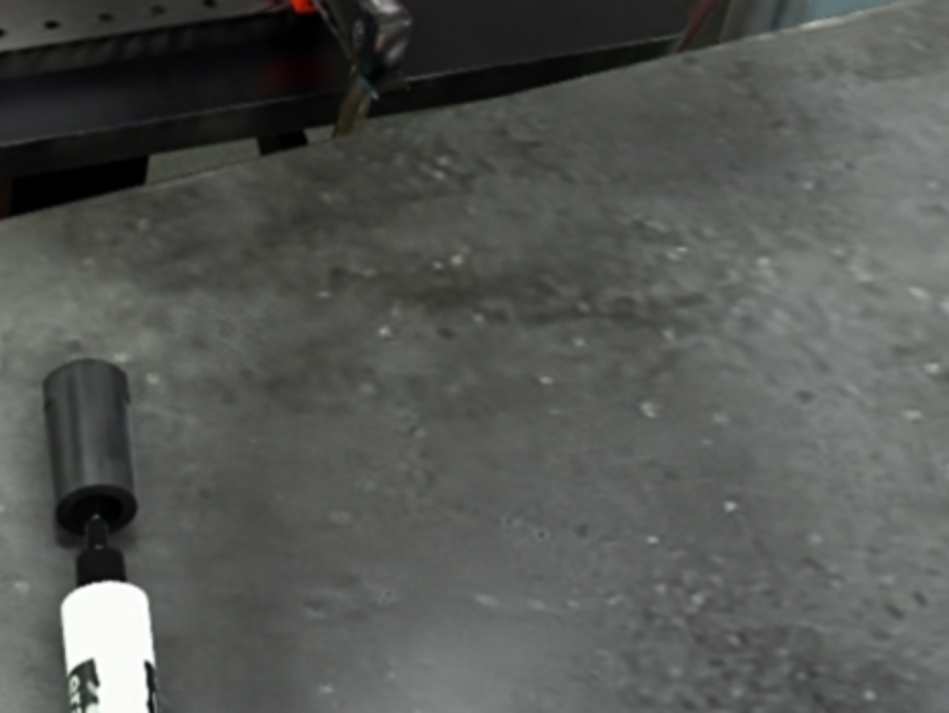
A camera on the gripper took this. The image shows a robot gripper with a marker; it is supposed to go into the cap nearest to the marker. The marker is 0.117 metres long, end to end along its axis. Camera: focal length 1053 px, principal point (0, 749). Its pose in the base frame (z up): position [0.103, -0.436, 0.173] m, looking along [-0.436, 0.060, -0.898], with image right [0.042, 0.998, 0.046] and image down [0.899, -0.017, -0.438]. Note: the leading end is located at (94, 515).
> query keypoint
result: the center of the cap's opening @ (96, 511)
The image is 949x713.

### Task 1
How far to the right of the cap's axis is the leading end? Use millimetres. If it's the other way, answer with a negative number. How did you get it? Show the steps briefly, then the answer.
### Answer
Leading end at (94, 515), cap at (96, 511)
Gap along the axis ≈ 2.2 mm
Pushed straight in, it lands at (94, 506)
Its miss has a component of 2.0 px to the left
Scale that way ≈ 5.14 px/mm
Offset = 2.0 / 5.14 = 0.4 mm
Answer: -0.4

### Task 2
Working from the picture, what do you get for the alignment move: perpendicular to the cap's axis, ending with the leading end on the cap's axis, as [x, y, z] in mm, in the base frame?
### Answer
[0.0, 0.7, -1.5]

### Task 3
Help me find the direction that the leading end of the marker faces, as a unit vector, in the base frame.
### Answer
[-1.00, 0.00, 0.00]

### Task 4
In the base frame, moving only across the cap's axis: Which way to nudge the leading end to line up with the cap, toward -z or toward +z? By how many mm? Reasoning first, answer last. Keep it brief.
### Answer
Move to the right ≈ 0.4 mm, along [0.00, 0.98, 0.19]
Move away from the viewer ≈ 1.6 mm, along [-0.01, 0.19, -0.98]
z: 0.4 × 0.19 + 1.6 × -0.98 = -1.5 mm
Answer: 1.5 mm -z

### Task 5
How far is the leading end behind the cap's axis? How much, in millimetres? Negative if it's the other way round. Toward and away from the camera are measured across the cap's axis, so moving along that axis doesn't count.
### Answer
-1.6

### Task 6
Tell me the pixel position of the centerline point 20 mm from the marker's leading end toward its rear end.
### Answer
(103, 602)

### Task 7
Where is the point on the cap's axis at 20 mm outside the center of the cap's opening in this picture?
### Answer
(105, 597)

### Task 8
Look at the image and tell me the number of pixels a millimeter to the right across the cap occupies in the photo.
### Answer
5.1

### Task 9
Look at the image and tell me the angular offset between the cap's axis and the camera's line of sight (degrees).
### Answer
52

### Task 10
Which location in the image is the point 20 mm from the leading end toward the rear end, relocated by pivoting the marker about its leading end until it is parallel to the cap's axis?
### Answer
(103, 602)
